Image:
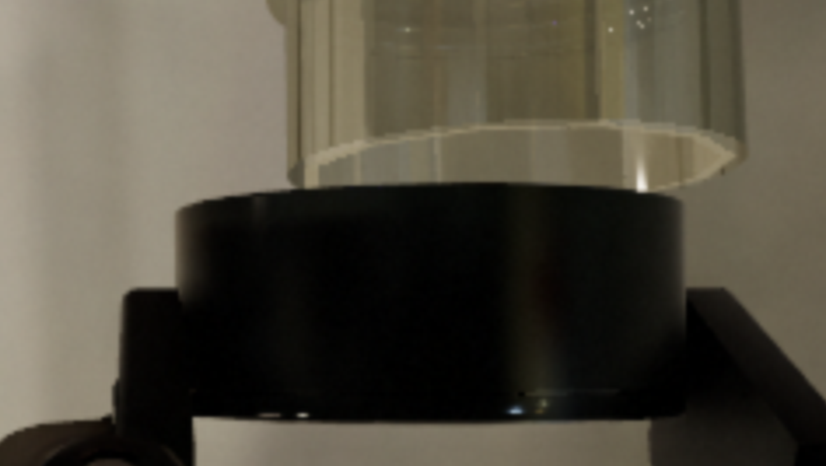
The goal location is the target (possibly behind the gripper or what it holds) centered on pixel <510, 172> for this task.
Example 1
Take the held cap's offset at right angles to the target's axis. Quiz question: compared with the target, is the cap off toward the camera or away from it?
Toward it

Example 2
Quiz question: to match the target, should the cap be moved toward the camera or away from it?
Away from it

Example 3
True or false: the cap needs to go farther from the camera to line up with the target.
True

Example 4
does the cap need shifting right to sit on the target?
yes

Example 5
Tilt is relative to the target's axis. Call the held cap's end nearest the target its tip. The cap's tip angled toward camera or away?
toward

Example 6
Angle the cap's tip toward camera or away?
away

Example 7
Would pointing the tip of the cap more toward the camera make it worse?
Yes
